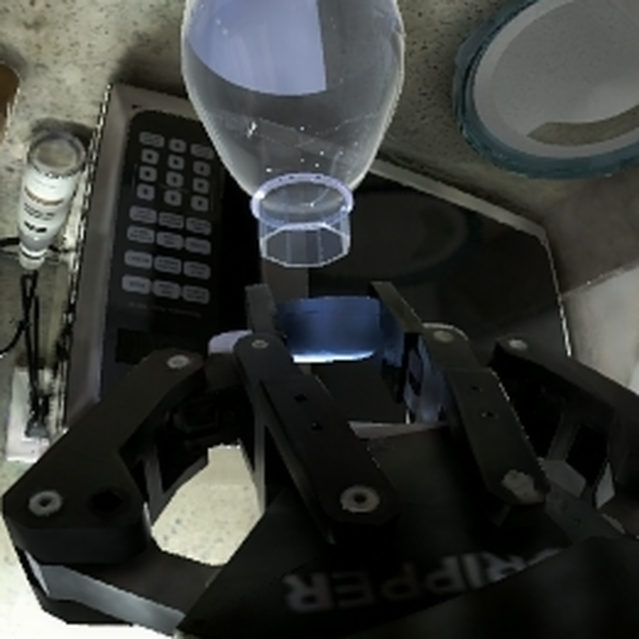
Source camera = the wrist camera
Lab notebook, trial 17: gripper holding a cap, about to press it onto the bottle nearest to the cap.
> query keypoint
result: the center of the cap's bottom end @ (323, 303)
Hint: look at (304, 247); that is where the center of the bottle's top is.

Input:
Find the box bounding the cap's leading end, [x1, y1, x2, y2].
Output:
[268, 295, 377, 311]
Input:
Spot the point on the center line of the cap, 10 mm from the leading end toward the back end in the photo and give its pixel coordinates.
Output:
(325, 337)
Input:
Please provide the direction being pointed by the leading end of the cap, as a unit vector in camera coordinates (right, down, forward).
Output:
[-0.05, -1.00, 0.06]
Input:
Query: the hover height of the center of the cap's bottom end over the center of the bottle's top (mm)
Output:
13.0 mm
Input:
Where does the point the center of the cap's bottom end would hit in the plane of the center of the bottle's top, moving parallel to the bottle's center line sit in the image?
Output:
(321, 264)
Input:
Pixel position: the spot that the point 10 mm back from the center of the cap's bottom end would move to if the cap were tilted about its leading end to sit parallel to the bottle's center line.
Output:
(324, 336)
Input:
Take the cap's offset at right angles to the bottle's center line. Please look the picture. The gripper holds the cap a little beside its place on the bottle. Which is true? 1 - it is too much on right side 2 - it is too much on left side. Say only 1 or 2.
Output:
1
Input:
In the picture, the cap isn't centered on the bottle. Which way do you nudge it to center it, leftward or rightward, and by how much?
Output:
Leftward, 4.5 mm
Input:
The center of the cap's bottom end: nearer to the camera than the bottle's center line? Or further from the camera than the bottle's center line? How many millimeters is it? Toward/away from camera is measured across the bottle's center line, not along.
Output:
further, 11.5 mm
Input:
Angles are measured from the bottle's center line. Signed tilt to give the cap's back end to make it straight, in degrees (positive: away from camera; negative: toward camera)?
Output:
-15°
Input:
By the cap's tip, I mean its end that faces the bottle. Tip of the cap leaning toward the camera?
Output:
Yes
